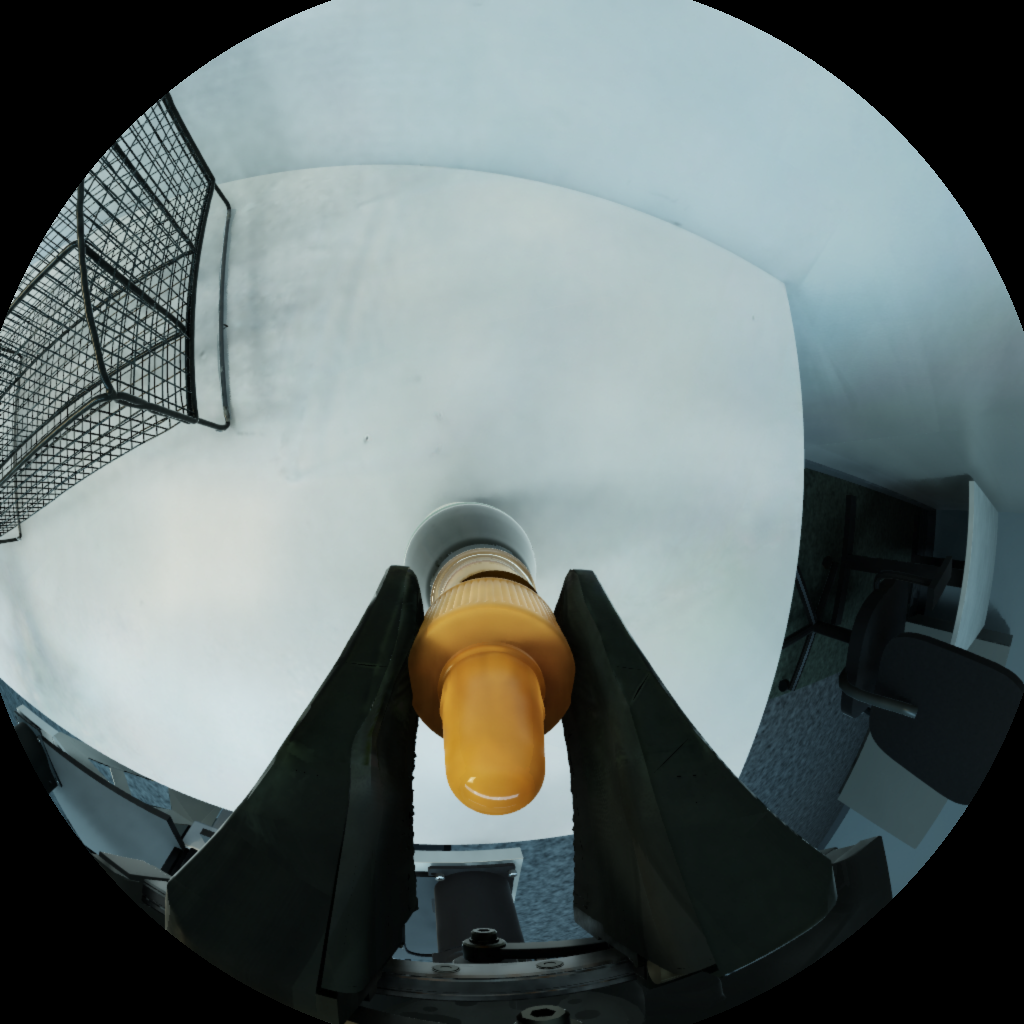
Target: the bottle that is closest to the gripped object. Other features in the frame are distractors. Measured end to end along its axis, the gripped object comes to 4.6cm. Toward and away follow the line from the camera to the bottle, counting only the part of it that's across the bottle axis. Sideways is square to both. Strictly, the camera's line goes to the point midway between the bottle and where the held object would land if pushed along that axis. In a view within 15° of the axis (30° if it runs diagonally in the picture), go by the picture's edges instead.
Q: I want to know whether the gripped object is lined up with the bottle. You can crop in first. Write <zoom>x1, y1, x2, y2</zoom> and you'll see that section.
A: <zoom>290, 470, 700, 880</zoom>
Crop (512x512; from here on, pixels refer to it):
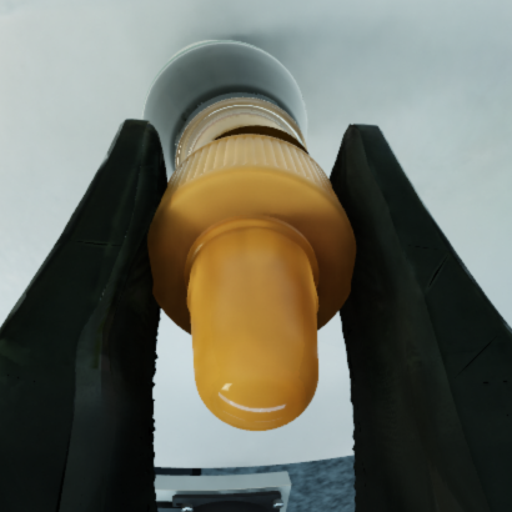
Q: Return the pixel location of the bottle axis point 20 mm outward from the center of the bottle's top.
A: (273, 228)
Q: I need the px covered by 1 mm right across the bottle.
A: 5.1
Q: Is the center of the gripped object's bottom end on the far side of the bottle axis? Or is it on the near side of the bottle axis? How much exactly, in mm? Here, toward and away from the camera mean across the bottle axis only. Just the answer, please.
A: 1 mm to the far side
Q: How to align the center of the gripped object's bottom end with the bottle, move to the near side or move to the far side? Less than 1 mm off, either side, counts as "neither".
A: near side
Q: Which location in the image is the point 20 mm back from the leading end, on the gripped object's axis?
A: (251, 273)
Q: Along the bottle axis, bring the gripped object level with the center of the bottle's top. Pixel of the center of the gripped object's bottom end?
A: (242, 199)
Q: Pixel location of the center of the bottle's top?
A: (254, 188)
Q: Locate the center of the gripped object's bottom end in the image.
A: (249, 218)
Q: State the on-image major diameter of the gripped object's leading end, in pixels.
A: 175
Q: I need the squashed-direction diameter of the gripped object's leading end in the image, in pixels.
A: 159
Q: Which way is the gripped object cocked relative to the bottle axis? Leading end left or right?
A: right
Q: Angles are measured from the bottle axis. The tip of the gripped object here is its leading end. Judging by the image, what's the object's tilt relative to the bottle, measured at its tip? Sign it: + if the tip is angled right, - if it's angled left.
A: 7°
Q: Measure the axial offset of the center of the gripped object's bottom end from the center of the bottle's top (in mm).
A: 10
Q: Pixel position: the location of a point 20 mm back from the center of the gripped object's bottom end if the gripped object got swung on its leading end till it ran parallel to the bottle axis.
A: (269, 272)
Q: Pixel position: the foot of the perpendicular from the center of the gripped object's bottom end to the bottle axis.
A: (263, 206)
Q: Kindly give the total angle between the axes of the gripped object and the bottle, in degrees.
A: 7
